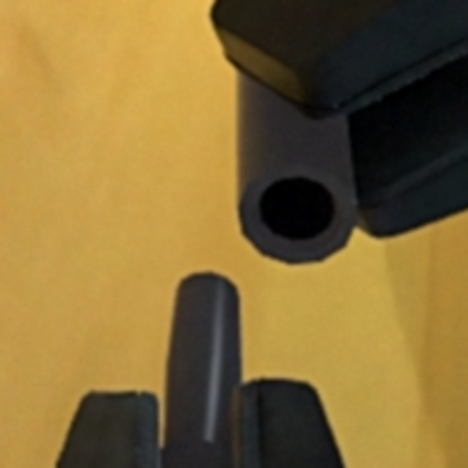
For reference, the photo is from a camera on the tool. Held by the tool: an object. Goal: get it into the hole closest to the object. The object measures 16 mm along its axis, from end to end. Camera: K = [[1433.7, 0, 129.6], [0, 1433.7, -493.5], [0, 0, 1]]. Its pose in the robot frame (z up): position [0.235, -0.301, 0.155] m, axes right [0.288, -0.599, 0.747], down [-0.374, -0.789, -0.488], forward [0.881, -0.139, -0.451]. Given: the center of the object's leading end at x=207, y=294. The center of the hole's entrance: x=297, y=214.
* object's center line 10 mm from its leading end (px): x=200, y=435
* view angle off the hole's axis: 40.0°
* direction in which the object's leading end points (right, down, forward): [0.09, -0.38, 0.92]
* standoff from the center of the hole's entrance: 3.2 mm
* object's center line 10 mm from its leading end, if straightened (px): x=201, y=417
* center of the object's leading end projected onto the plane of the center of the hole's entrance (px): x=209, y=260
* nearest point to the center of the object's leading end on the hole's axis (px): x=298, y=248
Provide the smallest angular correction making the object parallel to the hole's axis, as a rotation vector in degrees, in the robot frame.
[-2, 5, -6]
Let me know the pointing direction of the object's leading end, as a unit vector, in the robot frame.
[0.98, 0.12, -0.16]
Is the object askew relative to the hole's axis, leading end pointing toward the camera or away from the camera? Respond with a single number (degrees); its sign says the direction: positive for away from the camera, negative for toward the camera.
-8.6
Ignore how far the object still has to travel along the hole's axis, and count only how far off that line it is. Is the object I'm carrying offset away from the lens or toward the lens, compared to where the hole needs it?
It's offset away from the lens.
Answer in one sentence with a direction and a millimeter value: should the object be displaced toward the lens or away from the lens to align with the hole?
It should be displaced 4.2 mm toward the lens.
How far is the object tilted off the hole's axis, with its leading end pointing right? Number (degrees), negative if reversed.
0.4
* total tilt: 8.6°
